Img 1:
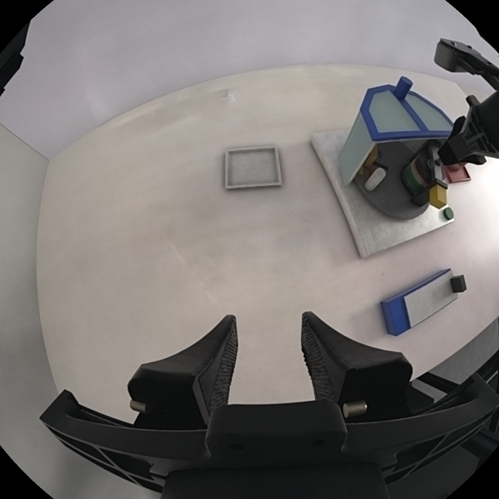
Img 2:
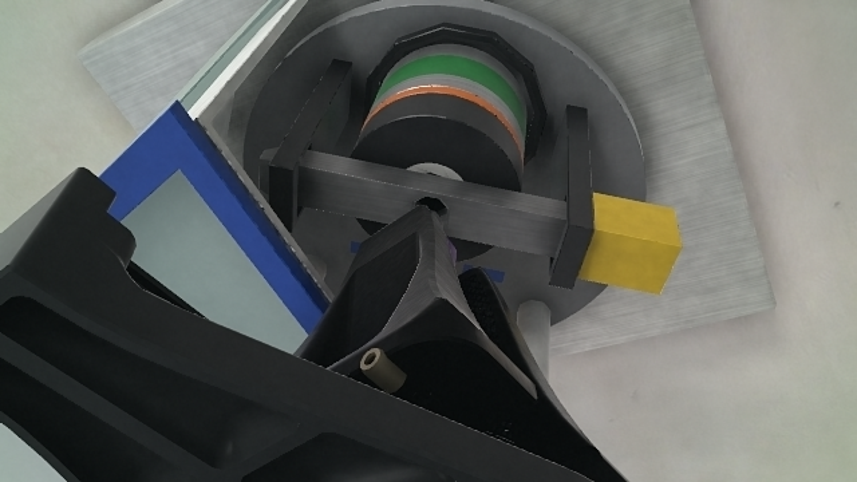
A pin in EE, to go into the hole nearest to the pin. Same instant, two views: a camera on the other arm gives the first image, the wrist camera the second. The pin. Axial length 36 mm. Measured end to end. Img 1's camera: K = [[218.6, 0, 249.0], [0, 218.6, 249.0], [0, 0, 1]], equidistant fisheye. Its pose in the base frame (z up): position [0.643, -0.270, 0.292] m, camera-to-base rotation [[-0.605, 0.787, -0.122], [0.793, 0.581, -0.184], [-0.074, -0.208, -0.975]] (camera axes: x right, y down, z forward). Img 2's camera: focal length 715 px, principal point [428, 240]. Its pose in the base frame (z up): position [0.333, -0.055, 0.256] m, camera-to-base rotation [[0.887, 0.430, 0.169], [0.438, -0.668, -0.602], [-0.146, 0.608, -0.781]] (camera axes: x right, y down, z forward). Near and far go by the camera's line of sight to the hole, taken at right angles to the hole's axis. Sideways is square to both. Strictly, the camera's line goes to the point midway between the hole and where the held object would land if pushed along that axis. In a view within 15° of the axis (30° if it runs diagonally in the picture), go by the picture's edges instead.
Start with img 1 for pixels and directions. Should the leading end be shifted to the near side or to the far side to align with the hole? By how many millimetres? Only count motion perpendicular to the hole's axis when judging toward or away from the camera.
0.0 mm

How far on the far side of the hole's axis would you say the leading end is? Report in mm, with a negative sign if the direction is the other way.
0.0
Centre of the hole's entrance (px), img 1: [437, 162]
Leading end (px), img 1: [438, 162]
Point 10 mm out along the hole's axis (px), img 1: [441, 159]
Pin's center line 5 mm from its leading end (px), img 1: [440, 160]
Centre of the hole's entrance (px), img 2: [429, 213]
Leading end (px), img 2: [429, 217]
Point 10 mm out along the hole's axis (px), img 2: [424, 234]
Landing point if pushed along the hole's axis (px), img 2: [430, 212]
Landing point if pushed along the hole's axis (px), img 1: [437, 163]
